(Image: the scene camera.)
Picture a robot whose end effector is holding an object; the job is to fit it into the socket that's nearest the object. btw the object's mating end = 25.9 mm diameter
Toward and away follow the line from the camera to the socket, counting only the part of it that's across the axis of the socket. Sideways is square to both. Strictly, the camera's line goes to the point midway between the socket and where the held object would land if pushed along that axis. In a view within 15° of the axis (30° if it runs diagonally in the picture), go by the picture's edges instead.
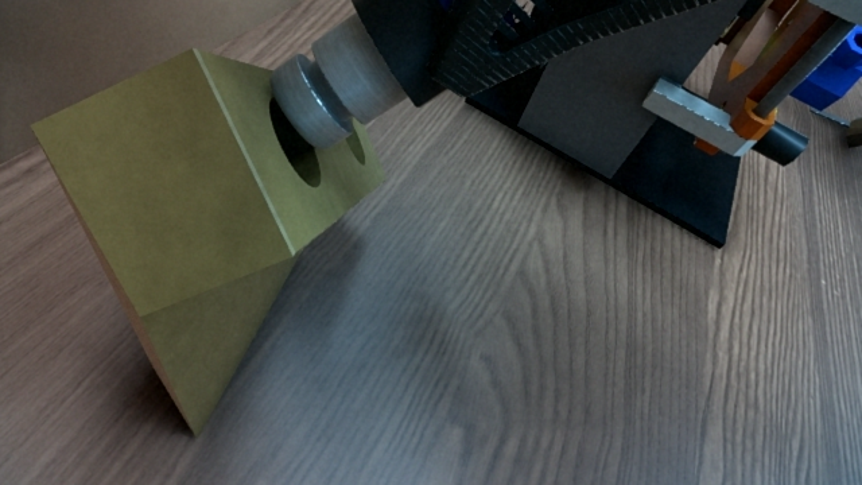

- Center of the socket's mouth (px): (296, 143)
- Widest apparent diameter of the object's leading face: 95 px
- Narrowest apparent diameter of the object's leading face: 24 px
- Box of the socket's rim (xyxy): [269, 97, 320, 187]
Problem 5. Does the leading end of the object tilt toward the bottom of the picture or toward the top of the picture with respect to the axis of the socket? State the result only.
Down
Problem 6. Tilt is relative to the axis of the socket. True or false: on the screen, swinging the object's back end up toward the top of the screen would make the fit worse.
True
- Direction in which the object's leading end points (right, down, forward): [-0.85, 0.49, 0.19]
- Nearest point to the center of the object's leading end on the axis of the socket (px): (304, 139)
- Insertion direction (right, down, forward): [-0.93, 0.35, 0.14]
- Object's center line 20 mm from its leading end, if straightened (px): (360, 85)
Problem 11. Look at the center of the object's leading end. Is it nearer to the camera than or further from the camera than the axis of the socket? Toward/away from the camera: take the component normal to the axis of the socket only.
Further
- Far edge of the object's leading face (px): (309, 109)
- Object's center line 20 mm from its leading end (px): (355, 75)
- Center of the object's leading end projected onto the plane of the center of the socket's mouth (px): (291, 116)
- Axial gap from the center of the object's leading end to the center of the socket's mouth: 2.4 mm
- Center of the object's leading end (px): (298, 113)
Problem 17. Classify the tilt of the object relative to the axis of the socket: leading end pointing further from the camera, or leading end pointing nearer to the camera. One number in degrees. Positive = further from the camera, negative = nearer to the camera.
0
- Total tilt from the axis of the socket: 9°
